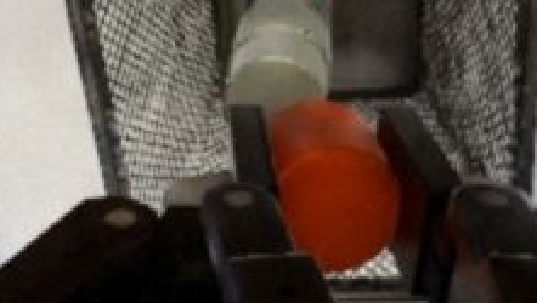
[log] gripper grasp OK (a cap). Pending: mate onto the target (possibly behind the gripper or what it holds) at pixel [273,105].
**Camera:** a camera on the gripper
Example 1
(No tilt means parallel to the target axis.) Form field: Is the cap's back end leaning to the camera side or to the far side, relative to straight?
The back end leans 3° to the camera side.
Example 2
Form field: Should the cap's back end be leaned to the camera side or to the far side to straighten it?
The back end should be leaned 3° to the far side.
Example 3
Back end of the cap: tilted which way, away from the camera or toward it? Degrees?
Toward the camera, 3°
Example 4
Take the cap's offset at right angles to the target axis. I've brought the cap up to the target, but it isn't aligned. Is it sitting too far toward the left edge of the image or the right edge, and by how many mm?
The right edge, 10 mm
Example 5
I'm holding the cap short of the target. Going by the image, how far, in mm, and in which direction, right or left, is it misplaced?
10 mm, right
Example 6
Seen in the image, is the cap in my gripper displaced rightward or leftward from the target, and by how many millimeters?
Rightward, 10 mm
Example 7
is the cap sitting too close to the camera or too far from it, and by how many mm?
too far from the camera, 4 mm
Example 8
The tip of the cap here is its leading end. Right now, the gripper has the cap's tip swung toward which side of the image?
Left
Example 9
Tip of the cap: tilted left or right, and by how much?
Left by 9°
